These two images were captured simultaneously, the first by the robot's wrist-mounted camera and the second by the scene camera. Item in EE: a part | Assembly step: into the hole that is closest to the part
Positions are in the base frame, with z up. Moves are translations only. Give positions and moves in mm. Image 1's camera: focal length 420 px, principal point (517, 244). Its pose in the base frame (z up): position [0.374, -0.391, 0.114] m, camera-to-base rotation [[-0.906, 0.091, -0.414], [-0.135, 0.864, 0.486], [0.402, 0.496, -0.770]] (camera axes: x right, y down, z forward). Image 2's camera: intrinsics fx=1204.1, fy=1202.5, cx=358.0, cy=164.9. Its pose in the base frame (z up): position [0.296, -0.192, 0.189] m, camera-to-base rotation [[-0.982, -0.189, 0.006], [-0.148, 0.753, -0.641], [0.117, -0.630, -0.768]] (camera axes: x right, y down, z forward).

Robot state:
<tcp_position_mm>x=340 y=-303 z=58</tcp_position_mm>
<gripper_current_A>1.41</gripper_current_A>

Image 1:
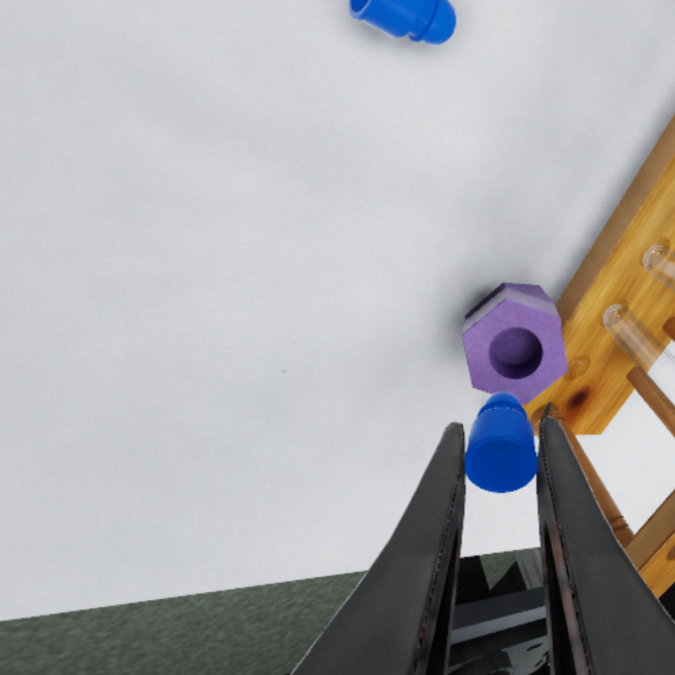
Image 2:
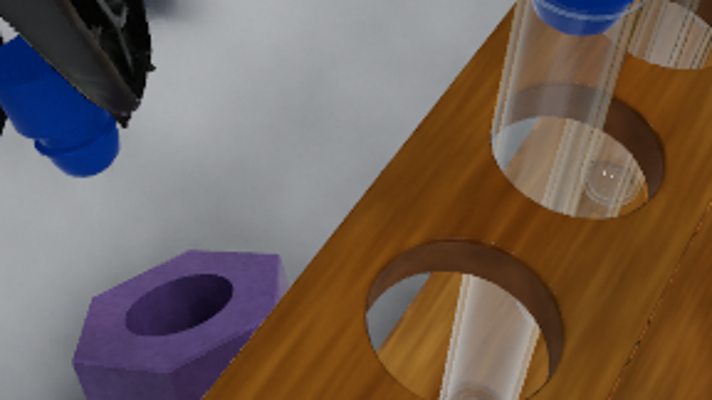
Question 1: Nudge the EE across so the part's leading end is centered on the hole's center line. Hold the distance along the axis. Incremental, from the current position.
x=-4 y=-3 z=1
